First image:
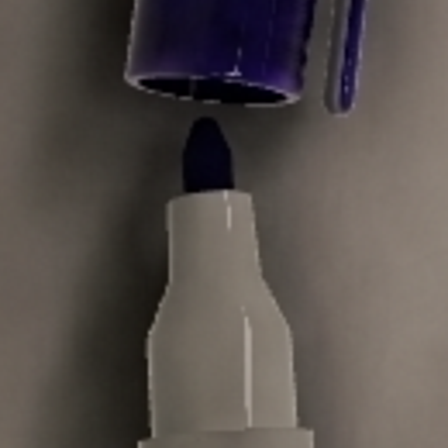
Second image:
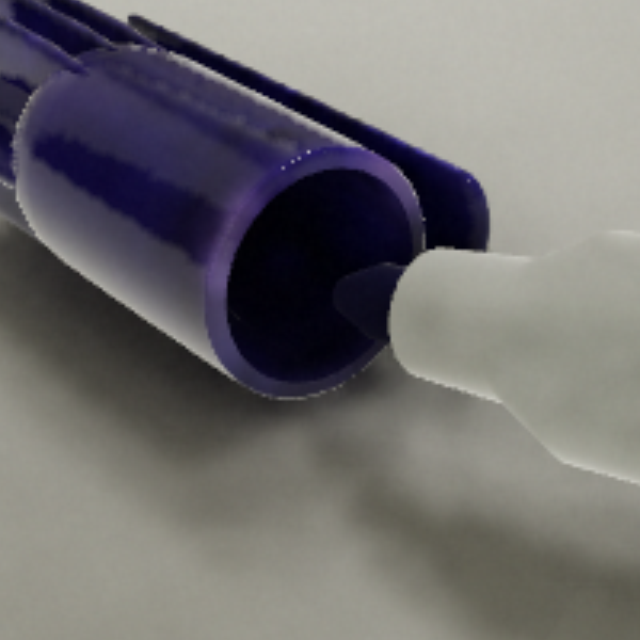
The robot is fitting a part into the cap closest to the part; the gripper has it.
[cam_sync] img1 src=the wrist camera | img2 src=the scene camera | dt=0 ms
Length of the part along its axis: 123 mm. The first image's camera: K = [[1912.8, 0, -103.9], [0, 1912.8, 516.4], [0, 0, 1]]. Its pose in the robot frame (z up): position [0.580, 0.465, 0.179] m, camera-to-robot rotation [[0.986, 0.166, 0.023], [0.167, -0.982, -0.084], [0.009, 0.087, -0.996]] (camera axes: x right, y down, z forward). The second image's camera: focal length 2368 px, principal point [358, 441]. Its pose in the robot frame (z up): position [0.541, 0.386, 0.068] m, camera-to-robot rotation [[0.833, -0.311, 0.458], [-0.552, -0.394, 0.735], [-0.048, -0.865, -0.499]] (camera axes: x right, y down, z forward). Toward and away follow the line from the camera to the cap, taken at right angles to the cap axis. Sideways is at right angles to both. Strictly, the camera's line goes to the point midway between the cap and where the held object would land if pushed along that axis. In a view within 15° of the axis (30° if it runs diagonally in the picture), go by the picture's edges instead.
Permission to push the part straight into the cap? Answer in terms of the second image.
Not yet. Tilt the part's rear end 13° down in the image and 3° towards the camera, pivoting on its leading end. Then push it straight in.
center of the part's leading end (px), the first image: [204, 115]
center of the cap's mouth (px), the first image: [212, 89]
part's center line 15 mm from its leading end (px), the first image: [214, 284]
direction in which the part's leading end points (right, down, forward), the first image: [-0.05, -1.00, 0.05]
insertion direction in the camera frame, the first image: [0.13, -0.99, -0.09]
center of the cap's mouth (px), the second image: [320, 276]
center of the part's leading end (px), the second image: [338, 292]
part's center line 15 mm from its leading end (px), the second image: [538, 335]
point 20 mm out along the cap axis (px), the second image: [541, 405]
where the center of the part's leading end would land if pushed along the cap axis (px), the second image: [315, 278]
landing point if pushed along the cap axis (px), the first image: [208, 89]
